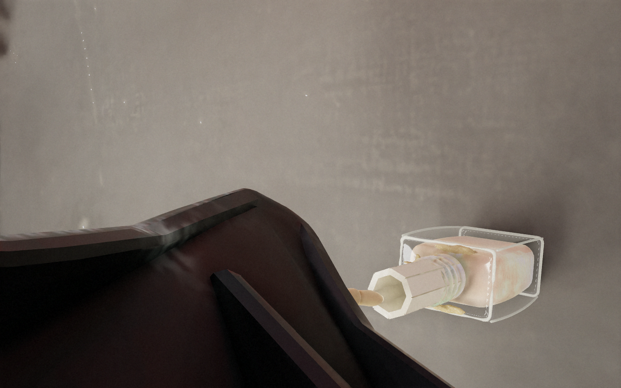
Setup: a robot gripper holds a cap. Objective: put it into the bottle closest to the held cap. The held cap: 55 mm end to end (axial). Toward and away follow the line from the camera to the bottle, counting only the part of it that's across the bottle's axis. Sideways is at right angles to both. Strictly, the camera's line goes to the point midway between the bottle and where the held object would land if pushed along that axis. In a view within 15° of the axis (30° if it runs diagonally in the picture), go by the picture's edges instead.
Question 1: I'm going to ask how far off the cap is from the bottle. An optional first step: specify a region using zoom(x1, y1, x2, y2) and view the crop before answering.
zoom(330, 240, 430, 340)
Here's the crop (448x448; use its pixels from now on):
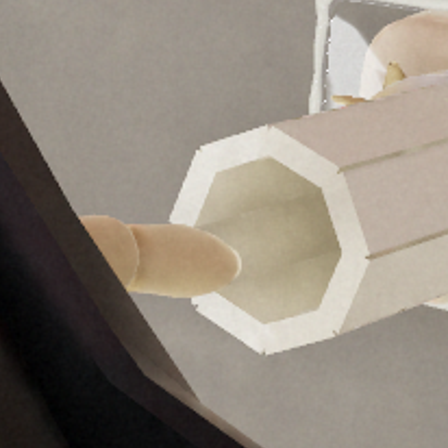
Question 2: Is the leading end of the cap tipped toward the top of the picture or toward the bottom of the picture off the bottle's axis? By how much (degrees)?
10 degrees down
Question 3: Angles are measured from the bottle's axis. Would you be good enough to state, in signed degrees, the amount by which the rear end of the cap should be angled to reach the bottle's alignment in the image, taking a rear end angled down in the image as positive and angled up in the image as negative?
+10°
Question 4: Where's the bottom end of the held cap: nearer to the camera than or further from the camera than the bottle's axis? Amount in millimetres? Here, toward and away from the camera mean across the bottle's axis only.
0.4 mm nearer
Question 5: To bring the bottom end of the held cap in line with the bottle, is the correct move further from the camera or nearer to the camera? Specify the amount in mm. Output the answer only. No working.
0.4 mm further
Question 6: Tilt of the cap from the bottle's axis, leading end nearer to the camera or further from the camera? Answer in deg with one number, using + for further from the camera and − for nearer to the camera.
+6
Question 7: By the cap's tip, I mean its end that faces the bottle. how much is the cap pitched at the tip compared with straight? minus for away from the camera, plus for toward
-6°
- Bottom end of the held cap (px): [219, 262]
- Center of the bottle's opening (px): [267, 240]
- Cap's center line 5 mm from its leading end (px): [165, 259]
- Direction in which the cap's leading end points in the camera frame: [0.58, 0.16, 0.80]
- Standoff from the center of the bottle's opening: 5.3 mm
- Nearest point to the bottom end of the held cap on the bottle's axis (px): [209, 257]
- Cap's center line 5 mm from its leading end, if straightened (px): [161, 280]
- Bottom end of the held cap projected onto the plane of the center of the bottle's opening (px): [276, 244]
